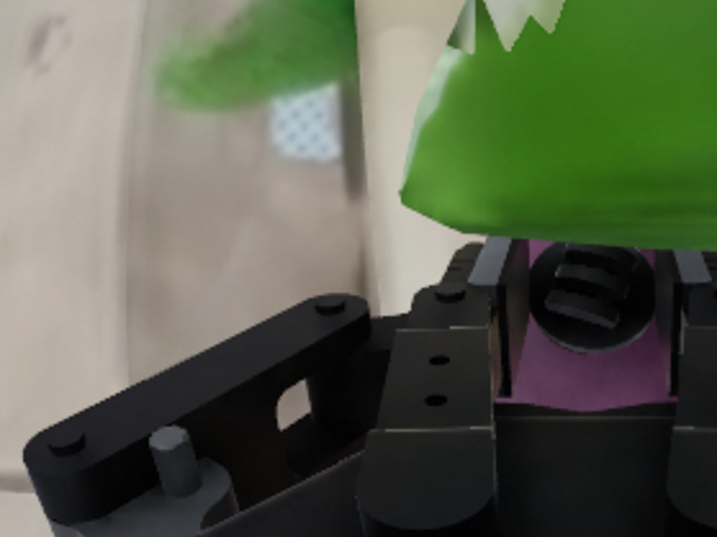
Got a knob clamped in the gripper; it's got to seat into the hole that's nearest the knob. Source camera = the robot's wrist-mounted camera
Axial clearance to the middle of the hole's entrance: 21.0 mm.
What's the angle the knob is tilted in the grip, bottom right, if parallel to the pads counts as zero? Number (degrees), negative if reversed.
0

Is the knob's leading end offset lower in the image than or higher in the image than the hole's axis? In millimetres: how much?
Lower, 3.7 mm

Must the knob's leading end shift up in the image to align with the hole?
Yes

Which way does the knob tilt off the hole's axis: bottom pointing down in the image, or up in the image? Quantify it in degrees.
Down, 1 deg

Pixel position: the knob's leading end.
(592, 298)

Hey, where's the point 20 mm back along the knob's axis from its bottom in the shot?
(591, 275)

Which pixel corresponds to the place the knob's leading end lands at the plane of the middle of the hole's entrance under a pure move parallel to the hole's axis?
(592, 315)

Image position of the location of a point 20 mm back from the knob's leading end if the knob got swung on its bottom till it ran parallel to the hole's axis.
(591, 276)
